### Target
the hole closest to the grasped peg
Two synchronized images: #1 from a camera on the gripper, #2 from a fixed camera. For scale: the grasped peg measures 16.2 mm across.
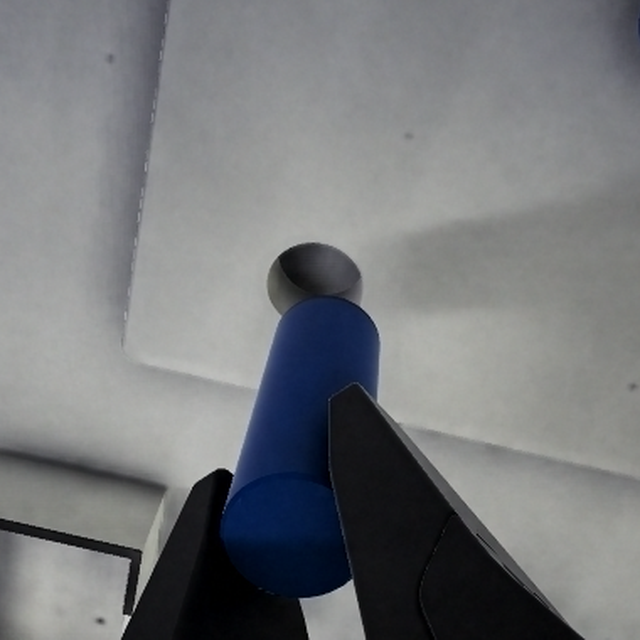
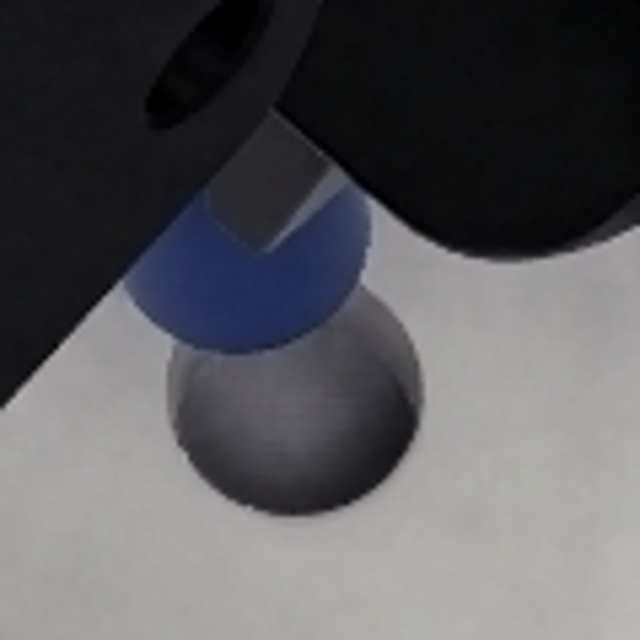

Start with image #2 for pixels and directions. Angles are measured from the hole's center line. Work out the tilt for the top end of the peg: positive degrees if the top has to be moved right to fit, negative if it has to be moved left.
+5°

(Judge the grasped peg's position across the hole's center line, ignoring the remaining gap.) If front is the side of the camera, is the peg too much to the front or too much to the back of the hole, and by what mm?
Too much to the back, 4.1 mm.

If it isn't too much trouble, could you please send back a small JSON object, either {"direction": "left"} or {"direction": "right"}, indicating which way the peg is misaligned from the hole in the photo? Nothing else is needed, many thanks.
{"direction": "left"}
